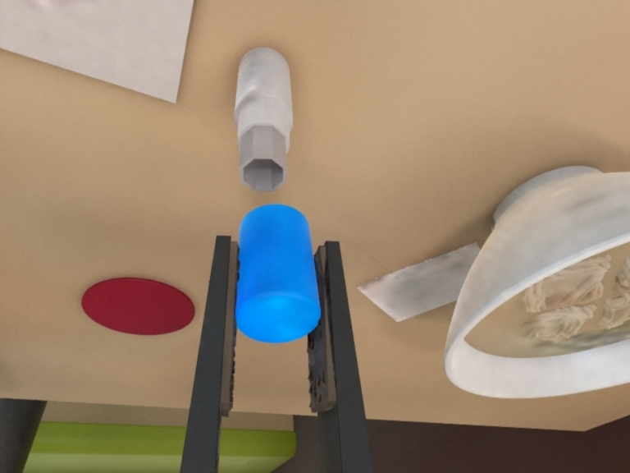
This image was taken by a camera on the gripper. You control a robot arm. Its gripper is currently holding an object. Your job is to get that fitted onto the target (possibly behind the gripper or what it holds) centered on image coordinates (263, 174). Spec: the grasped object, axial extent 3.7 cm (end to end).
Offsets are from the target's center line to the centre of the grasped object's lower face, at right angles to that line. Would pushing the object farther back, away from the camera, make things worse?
Yes
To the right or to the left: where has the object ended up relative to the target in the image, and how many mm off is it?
To the right, 4.0 mm
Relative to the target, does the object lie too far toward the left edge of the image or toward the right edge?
It lies too far toward the right edge.
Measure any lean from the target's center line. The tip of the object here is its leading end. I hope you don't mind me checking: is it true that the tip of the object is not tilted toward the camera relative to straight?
Yes
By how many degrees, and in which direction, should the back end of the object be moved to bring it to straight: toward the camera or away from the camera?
6°, away from the camera
